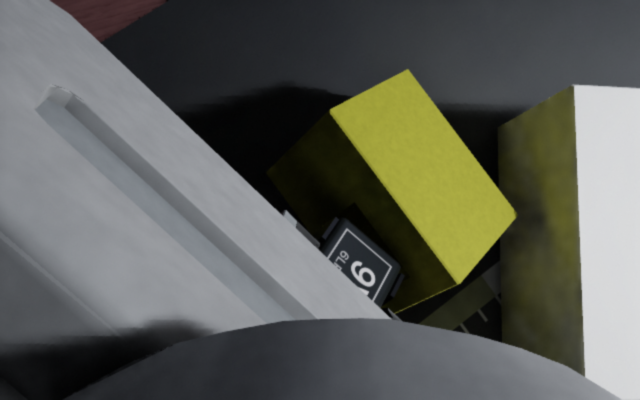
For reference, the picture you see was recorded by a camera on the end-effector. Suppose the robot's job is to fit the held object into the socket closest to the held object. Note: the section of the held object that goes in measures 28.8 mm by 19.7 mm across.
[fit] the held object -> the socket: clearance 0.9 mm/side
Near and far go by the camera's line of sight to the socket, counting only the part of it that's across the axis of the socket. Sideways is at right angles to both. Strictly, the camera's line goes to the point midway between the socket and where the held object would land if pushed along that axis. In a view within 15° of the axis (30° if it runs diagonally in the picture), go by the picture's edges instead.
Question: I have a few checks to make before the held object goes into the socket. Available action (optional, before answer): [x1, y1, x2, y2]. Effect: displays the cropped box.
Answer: [240, 160, 420, 340]
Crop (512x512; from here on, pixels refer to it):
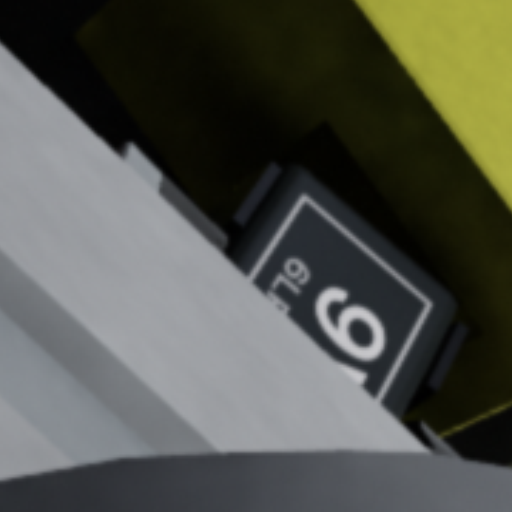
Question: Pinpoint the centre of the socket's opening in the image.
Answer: (349, 260)
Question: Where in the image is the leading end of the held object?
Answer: (338, 258)
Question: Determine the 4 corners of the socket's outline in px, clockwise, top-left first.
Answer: (225, 193), (325, 119), (484, 333), (372, 392)
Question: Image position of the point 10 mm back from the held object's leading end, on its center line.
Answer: (303, 315)
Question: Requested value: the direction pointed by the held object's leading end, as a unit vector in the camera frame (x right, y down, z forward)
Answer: [0.44, -0.58, 0.69]
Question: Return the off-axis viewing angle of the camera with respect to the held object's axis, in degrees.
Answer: 49 degrees
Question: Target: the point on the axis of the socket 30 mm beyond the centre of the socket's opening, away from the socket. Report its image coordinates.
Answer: (197, 392)
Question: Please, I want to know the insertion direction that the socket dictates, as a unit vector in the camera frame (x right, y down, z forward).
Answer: [0.60, -0.41, 0.69]
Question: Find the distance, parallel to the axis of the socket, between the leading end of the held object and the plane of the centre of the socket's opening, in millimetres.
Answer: 4.1 mm
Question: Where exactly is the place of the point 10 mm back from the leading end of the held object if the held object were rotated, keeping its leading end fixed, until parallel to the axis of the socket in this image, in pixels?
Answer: (289, 300)
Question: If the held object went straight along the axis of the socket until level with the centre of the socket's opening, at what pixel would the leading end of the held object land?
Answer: (357, 242)
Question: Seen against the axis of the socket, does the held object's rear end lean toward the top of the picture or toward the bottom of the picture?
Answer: down
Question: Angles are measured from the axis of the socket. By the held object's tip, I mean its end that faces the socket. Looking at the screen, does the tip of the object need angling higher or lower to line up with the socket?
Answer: Lower
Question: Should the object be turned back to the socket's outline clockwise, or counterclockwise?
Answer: clockwise
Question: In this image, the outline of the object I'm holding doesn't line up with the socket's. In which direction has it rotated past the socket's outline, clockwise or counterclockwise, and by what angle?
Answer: Counterclockwise, 5°.
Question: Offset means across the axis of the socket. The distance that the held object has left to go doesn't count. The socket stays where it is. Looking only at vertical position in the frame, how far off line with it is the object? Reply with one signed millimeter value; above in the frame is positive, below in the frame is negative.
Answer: +1.1 mm
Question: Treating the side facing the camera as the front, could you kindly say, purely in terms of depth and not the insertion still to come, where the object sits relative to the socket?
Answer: In front of it
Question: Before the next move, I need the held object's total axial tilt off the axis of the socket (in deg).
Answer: 13 degrees
